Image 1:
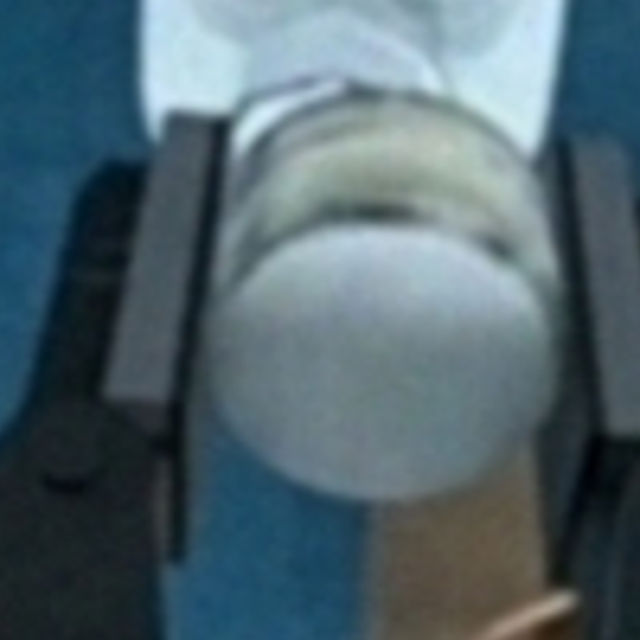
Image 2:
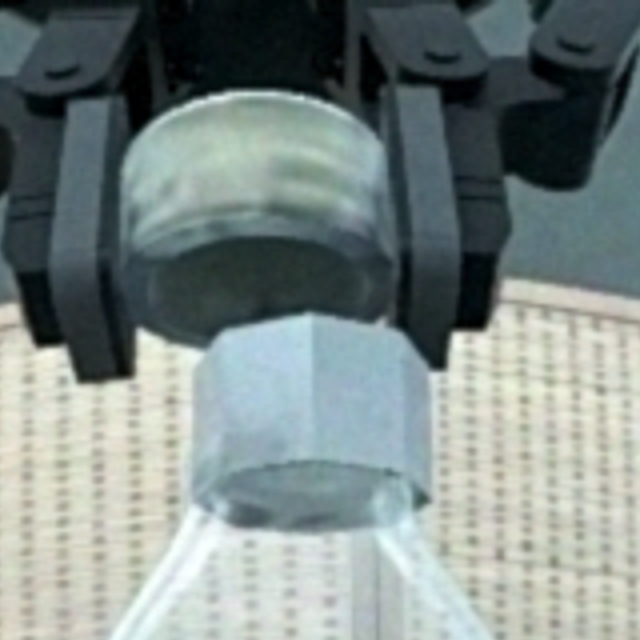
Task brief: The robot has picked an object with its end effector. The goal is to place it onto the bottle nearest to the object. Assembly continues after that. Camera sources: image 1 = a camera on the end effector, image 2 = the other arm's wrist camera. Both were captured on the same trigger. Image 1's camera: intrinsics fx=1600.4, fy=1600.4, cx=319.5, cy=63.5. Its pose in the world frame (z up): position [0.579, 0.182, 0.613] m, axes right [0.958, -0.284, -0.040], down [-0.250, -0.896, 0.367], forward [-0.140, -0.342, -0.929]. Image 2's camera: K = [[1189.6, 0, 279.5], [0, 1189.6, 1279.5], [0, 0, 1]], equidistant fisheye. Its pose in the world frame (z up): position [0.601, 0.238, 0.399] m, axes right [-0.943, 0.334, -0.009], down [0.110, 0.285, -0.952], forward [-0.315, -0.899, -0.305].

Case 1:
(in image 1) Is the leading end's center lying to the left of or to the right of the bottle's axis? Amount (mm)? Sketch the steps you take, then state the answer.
Leading end at [382, 235], bottle at [325, 187]
Gap along the axis ≈ 10.2 mm
Pushed straight on, it lands at [382, 188]
Its miss has a component of 56.7 px right
Scale that way ≈ 9.7 px/mm
Offset = 56.7 / 9.7 = 5.8 mm
=> right, 5.8 mm
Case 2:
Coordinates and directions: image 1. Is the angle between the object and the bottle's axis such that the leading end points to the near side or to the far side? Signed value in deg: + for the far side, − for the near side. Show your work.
Leading end at [382, 235]
20 mm back along its center line: [384, 354]
If it were straight, that would be at [381, 344]
The difference has a component of 10.7 px to the far side
At about 10.09 px/mm, that's 10.7 / 10.09 = 1.1 mm
Its rear end leans asin(1.1 / 20) = 3° that way, so its leading end points to the near side
=> -3
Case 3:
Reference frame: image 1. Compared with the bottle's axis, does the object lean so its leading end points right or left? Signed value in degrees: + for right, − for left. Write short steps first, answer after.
Leading end at [382, 235]
20 mm back along its center line: [384, 354]
If it were straight, that would be at [381, 344]
The difference has a component of 3.8 px right
At about 11.68 px/mm, that's 3.8 / 11.68 = 0.3 mm
Its rear end leans asin(0.3 / 20) = 1° that way, so its leading end points left
=> -1
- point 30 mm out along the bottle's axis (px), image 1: [312, 340]
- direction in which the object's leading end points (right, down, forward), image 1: [0.03, -0.42, 0.91]
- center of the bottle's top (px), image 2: [311, 365]
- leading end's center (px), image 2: [258, 292]
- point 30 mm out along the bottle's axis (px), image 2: [307, 167]
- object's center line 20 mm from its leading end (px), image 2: [255, 170]
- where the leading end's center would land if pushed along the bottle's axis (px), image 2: [259, 364]
